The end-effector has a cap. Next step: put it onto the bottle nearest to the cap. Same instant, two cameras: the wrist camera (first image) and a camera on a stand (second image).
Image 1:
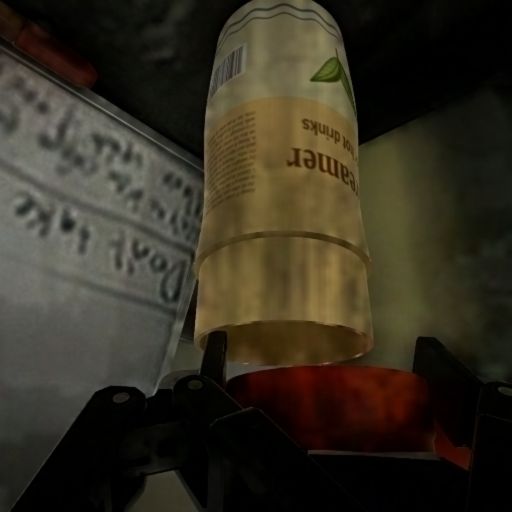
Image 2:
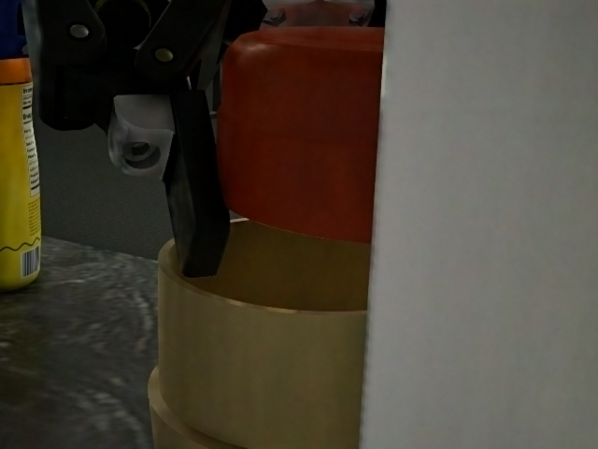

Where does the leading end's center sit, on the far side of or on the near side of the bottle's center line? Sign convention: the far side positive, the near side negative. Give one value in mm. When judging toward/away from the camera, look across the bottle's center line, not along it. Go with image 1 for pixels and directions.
+5

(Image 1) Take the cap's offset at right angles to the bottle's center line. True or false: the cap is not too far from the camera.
False

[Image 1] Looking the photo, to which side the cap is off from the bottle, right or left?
Right
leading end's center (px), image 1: x=322, y=386
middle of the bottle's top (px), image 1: x=281, y=348
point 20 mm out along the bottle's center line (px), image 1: x=282, y=402
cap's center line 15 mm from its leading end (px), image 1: x=324, y=429
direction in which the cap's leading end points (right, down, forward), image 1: [0.01, -0.89, 0.45]
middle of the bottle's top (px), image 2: x=313, y=257
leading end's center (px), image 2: x=385, y=197
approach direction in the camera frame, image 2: [-0.04, 0.96, 0.27]
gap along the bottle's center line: 13 mm
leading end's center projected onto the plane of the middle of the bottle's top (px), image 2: x=382, y=256
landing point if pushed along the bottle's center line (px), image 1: x=320, y=350

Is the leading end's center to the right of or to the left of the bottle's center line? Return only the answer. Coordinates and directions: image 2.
right

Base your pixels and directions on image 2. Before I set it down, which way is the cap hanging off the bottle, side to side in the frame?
Right
